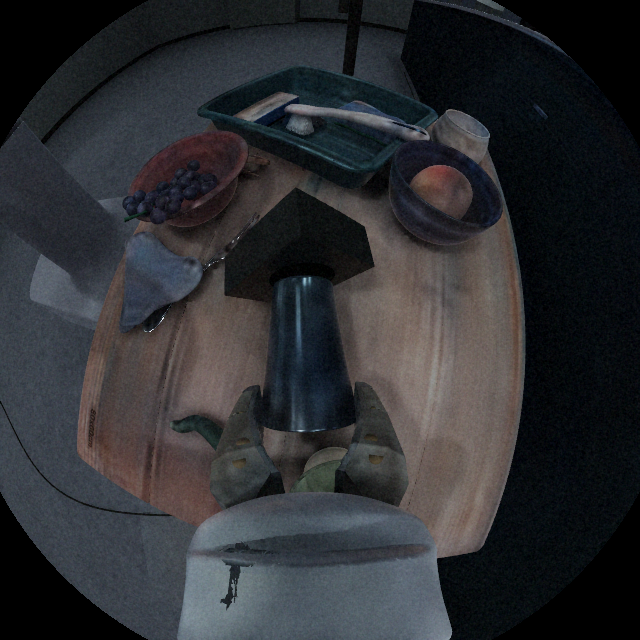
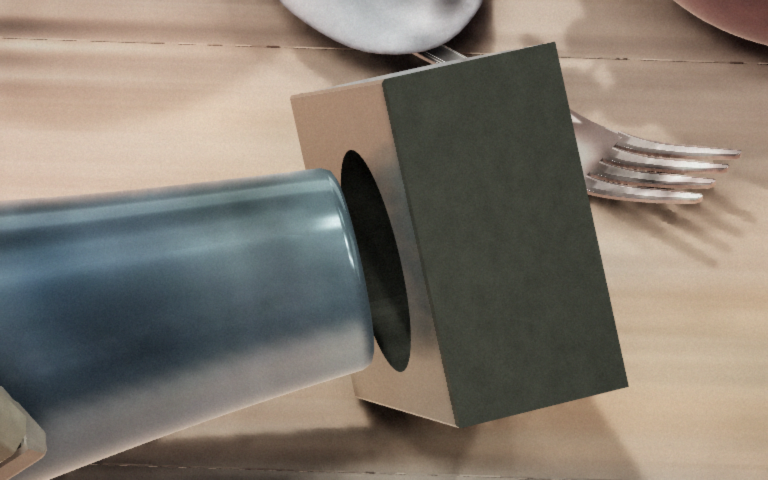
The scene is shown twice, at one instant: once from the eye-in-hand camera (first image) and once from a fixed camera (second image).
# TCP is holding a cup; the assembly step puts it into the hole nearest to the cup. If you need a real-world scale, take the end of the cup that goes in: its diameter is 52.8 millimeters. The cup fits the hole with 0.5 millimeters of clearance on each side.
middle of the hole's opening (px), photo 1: (302,278)
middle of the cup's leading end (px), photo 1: (303,284)
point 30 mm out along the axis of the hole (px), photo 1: (306,313)
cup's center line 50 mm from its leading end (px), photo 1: (304,347)
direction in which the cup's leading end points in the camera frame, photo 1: [-0.04, -0.98, 0.18]
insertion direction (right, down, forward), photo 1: [-0.13, -0.96, 0.25]
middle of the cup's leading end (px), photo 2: (353,266)
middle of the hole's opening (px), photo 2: (374,261)
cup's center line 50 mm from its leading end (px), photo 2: (144,311)
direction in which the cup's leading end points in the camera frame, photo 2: [0.97, -0.21, 0.10]
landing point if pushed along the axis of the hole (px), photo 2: (375,261)
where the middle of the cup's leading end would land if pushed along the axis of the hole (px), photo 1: (302,278)
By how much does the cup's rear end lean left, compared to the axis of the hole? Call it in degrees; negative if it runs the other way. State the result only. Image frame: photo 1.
+5
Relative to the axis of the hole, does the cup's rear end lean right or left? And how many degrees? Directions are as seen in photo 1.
left, 5°
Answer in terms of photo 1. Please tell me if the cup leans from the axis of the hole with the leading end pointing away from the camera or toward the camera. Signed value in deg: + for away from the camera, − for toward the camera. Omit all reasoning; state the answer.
-4
